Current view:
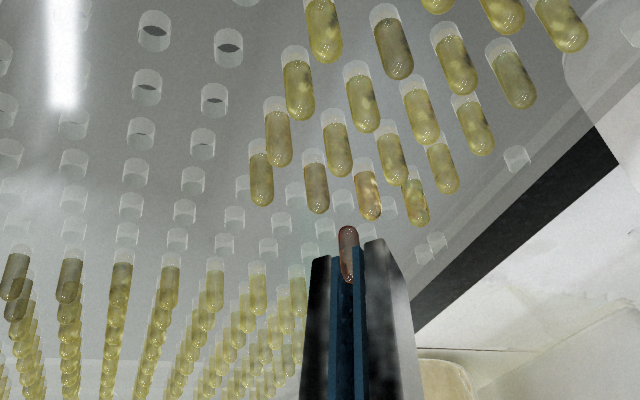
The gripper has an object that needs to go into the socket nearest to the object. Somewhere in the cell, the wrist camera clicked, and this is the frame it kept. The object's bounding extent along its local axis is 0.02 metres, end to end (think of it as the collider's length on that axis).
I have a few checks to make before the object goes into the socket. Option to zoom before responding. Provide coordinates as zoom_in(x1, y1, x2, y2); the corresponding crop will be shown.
zoom_in(270, 180, 400, 310)
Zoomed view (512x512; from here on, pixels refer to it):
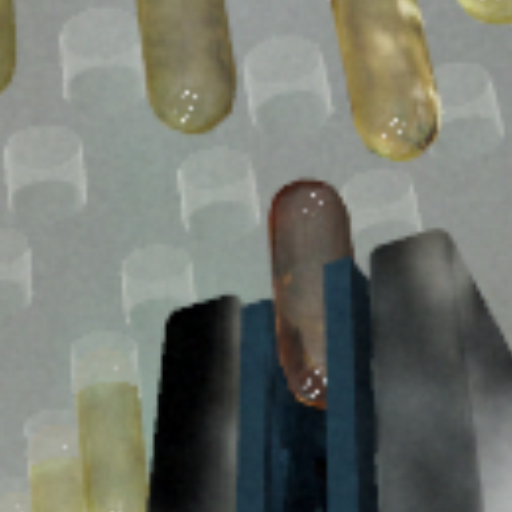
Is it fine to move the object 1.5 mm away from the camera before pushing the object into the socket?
Not yet. Swing the object's rear end 2.7 deg right and 8.1 deg away from the camera, pivoting on its leading end. Then make that move, and push it straight in.
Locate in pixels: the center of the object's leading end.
x=304, y=188
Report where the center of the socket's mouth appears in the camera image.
x=291, y=115
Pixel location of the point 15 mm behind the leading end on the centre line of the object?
x=321, y=347
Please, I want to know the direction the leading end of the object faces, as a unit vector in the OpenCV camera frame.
[-0.04, -0.71, 0.70]
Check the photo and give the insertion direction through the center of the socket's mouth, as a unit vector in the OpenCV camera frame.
[-0.11, -0.79, 0.60]
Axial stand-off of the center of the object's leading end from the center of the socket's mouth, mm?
8.0 mm
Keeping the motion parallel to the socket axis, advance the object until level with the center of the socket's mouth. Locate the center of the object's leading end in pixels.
x=290, y=103
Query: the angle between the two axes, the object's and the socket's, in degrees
8.6 deg
